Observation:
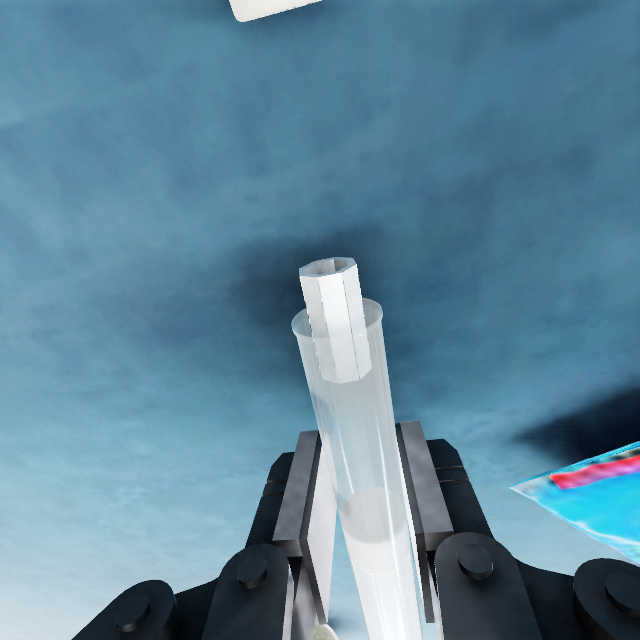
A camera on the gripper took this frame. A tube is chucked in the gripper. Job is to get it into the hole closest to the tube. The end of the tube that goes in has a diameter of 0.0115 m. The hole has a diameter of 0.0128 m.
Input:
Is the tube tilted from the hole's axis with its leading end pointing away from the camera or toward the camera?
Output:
Away
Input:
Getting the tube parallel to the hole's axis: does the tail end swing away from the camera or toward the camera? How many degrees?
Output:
13.5° away
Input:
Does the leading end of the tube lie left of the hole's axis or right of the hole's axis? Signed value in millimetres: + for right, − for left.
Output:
-3.1
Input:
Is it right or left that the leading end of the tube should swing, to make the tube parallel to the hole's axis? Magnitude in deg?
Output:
2.6° left
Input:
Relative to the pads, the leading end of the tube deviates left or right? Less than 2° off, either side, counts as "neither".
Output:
neither
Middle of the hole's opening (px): [288, 8]
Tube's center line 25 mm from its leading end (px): [346, 370]
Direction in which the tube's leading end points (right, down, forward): [-0.18, -0.89, -0.41]
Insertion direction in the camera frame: [-0.21, -0.76, -0.61]
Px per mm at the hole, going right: 7.4
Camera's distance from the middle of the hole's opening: 6.8 cm
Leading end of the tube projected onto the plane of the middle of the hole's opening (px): [266, 15]
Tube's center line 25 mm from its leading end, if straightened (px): [347, 353]
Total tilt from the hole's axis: 13.8°
